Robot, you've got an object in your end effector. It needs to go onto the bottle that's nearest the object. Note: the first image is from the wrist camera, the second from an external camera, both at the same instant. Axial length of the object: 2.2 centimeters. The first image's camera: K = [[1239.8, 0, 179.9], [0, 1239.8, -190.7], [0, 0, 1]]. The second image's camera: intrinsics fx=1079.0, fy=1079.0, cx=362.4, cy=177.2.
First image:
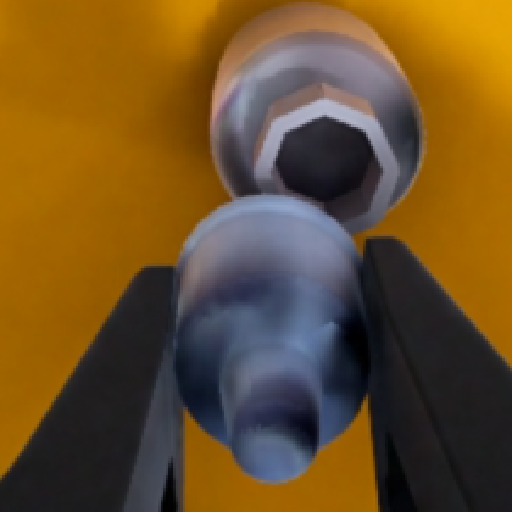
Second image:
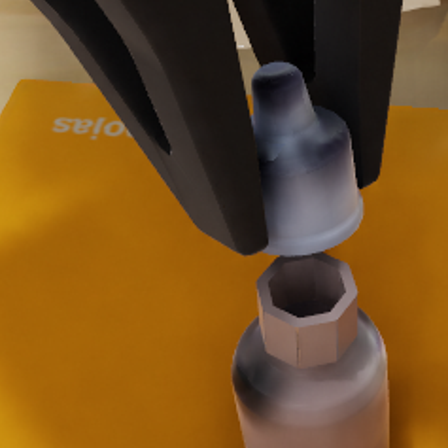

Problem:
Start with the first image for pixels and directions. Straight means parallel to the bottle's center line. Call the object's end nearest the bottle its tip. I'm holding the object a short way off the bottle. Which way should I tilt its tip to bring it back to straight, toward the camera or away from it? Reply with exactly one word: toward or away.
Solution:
away
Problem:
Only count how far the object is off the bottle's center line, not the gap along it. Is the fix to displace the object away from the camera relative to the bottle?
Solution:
No
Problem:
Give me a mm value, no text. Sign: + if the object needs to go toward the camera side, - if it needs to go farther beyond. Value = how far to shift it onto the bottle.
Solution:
9
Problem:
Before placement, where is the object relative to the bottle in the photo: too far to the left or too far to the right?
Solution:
It's too far to the left.
